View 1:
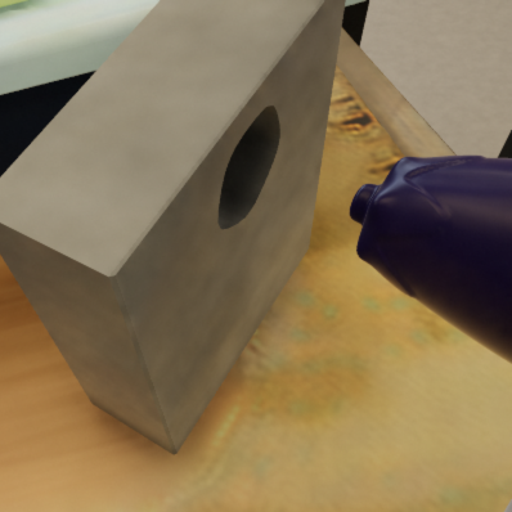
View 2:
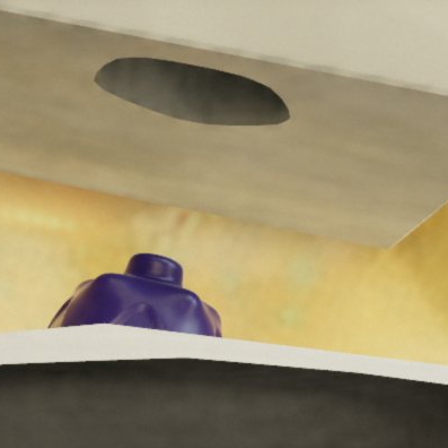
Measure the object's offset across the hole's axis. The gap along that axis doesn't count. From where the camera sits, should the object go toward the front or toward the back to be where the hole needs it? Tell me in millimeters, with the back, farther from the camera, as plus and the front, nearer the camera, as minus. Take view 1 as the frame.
+1 mm
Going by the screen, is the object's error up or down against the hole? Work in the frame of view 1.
The error is up on the screen.
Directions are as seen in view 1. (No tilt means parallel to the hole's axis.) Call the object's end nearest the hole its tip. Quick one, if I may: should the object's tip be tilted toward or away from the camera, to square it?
Toward
